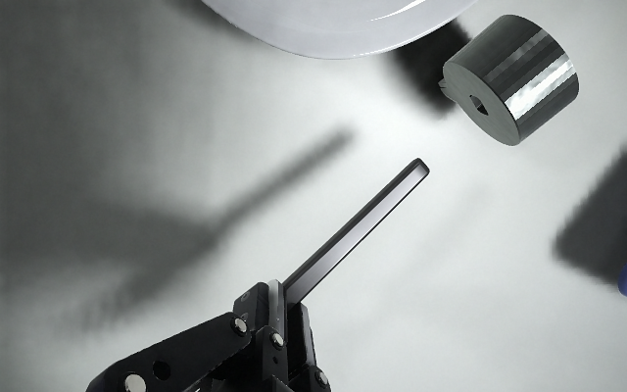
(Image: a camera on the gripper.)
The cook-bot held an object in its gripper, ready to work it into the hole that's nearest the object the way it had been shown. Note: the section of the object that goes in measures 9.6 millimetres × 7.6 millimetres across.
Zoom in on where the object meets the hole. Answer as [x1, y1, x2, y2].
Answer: [370, 30, 590, 250]
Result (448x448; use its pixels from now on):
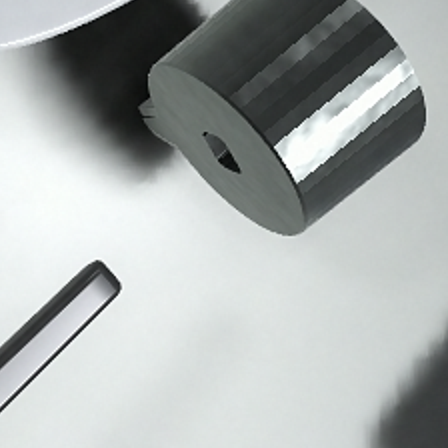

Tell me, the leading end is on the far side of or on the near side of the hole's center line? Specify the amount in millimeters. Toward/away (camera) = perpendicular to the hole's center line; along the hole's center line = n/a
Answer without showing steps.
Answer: 7.7 mm to the near side

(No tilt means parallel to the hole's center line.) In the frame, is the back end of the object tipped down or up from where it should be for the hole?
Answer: down

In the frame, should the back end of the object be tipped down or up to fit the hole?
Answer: up

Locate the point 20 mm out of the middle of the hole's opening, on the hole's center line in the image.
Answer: [152, 209]

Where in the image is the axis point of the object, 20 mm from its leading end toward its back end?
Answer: [47, 332]

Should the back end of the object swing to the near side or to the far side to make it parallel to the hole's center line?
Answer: Far side

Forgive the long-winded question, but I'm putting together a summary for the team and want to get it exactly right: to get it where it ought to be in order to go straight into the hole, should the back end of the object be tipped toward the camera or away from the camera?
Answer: Away

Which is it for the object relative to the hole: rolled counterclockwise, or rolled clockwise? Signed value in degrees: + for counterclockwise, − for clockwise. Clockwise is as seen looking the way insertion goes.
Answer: 14

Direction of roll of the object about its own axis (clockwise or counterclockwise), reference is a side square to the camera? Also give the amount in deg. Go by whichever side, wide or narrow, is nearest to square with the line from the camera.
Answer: 20 degrees clockwise

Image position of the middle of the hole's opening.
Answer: [221, 152]

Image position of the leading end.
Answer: [110, 271]

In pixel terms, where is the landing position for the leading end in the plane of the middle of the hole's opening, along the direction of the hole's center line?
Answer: [245, 162]
